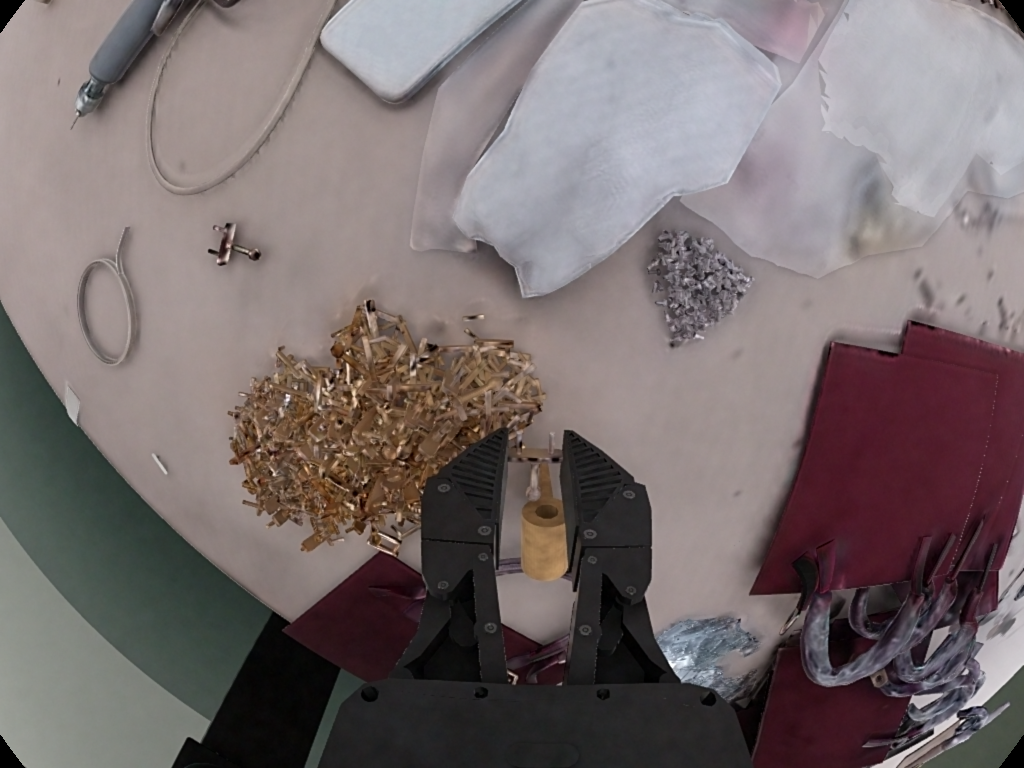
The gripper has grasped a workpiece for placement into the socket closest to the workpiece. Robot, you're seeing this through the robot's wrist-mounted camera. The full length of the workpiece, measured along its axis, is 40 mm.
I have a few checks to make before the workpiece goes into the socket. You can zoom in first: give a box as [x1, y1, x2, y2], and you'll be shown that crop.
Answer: [490, 440, 590, 540]
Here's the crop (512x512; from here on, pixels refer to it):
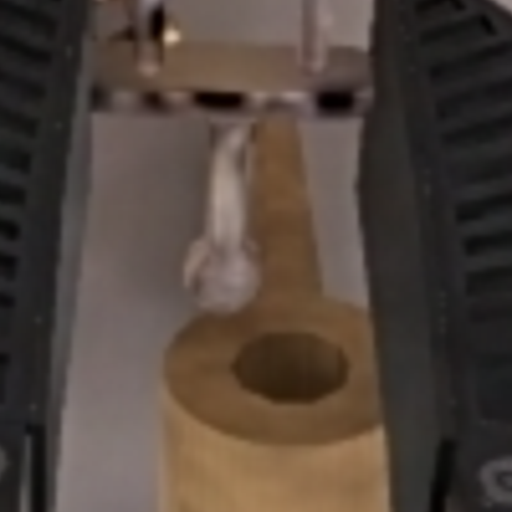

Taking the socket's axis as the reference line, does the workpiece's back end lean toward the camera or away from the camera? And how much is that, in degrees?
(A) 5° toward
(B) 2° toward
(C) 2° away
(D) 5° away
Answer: A

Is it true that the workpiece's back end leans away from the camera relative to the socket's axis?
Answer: no

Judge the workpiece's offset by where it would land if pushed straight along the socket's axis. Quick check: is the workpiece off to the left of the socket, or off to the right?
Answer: It's off to the left.

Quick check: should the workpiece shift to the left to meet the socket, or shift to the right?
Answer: It should shift to the right.

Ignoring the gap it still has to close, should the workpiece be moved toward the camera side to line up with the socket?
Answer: Yes

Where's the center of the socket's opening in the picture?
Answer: (291, 366)

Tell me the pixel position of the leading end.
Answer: (222, 301)

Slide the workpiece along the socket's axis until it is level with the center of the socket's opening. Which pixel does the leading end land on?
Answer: (222, 319)

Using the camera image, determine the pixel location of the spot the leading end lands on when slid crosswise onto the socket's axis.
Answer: (292, 348)
